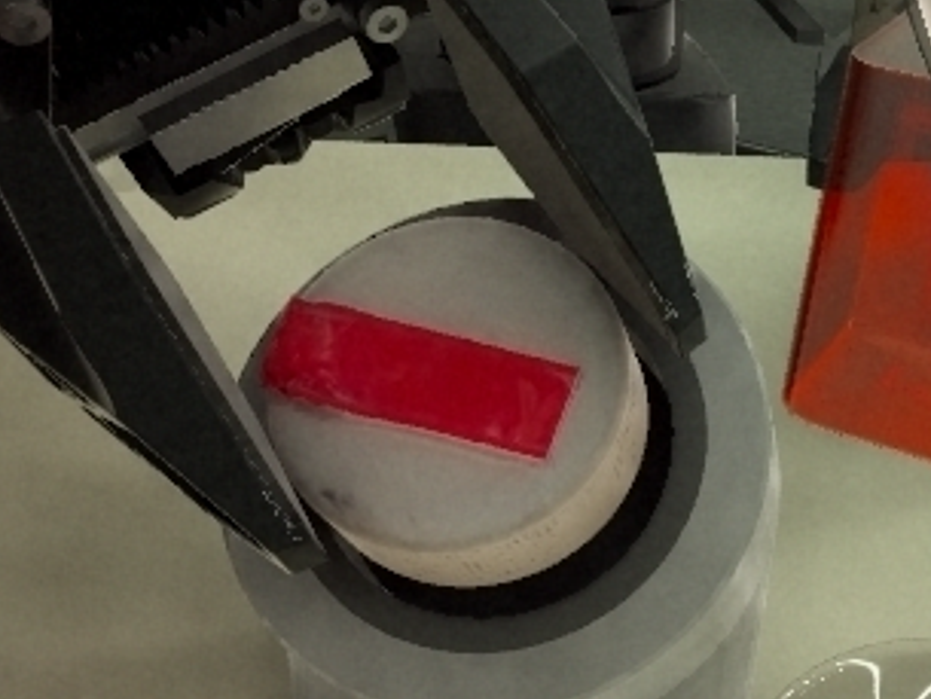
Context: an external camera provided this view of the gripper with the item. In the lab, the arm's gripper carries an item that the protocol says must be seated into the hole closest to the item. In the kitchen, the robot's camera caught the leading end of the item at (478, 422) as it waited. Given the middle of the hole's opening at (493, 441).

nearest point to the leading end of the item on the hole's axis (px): (487, 434)
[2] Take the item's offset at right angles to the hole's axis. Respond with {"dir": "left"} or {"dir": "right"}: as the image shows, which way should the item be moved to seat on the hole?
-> {"dir": "right"}
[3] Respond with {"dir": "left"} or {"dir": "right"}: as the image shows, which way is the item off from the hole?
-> {"dir": "left"}
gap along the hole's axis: 0.0027 m
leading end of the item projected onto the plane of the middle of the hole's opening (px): (484, 430)
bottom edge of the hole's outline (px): (479, 618)
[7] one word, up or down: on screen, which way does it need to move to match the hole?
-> down
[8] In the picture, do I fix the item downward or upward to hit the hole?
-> Fix it downward in the picture.
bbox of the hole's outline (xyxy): [314, 280, 672, 616]
